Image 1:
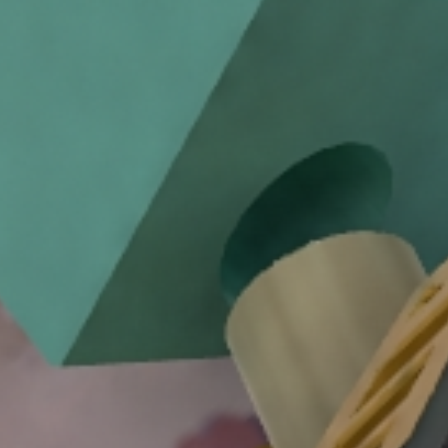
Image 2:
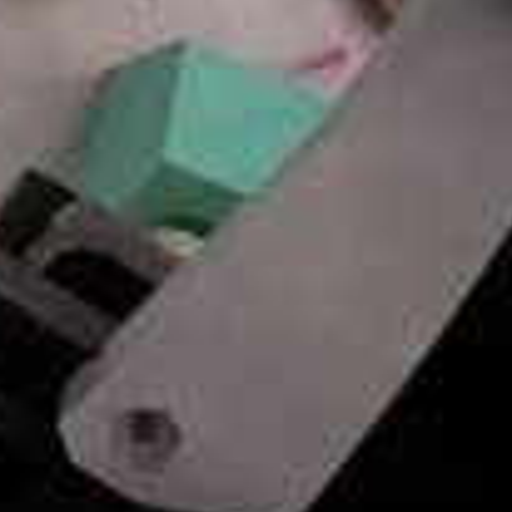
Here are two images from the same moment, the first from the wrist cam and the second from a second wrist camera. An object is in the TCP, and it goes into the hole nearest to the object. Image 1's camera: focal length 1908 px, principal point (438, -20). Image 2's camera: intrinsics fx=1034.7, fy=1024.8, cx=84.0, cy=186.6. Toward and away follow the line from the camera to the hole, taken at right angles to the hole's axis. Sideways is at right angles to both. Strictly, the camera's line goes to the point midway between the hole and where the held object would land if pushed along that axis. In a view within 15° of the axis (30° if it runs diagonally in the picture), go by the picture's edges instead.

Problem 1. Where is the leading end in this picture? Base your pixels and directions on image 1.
(321, 295)
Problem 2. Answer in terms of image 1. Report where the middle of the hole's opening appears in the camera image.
(308, 229)
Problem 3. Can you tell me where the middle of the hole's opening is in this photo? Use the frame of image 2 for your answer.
(186, 245)
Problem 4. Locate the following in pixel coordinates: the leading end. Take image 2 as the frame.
(174, 264)
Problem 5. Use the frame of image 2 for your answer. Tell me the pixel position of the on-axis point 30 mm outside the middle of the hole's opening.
(164, 386)
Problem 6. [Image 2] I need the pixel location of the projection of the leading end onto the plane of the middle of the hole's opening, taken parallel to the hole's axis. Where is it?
(178, 236)
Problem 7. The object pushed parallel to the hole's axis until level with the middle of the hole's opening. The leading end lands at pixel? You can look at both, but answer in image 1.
(280, 252)
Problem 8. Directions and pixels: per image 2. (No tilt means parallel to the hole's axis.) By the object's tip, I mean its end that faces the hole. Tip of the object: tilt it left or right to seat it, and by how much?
Left by 8.6°
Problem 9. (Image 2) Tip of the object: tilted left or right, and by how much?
Right by 8.6°
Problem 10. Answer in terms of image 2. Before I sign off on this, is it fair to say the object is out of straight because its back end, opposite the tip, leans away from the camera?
No
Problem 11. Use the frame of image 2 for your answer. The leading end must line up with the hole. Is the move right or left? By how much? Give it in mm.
right, 1.7 mm
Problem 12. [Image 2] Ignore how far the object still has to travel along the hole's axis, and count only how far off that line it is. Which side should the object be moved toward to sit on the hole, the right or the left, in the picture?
right
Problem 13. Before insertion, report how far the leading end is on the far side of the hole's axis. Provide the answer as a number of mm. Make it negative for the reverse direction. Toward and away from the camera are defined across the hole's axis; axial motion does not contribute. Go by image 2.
-2.8
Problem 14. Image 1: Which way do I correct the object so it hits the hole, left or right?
right
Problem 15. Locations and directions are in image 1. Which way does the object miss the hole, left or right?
left
